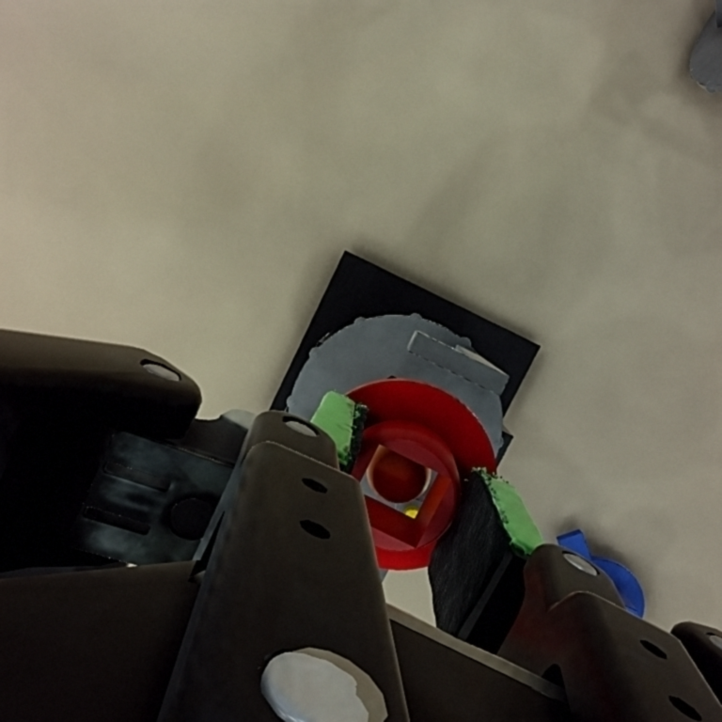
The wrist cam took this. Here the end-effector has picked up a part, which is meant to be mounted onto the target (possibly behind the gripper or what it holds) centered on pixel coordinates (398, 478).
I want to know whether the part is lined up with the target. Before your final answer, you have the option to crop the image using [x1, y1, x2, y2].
[250, 320, 530, 600]
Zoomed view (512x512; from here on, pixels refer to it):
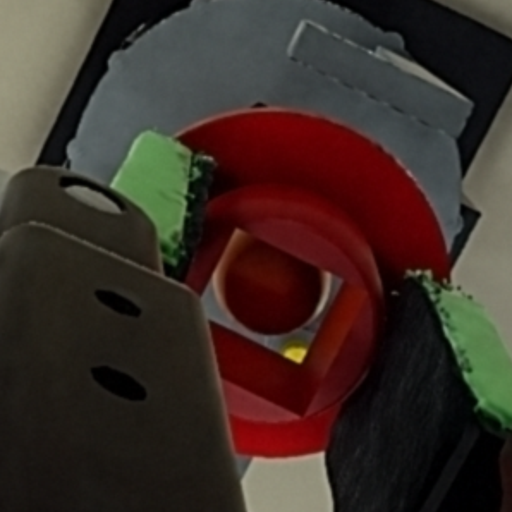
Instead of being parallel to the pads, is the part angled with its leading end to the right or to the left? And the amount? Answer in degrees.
0 degrees
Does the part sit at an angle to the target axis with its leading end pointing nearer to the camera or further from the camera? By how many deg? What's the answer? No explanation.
Nearer, 1 degree
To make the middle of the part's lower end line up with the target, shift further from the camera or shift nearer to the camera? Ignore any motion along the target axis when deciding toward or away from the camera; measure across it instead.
Further
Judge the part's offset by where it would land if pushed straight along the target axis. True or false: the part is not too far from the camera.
True
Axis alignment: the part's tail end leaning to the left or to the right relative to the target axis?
Left
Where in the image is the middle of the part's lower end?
(270, 278)
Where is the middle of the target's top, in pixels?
(271, 289)
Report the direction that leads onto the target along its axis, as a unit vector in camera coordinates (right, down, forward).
[0.03, -0.11, 0.99]
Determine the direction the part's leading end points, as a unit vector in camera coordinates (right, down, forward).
[0.06, -0.12, 0.99]
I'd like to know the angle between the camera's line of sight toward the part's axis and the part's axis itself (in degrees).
17 degrees
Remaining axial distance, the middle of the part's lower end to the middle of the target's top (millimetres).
0.7 mm
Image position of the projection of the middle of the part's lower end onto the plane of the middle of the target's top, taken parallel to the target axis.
(270, 276)
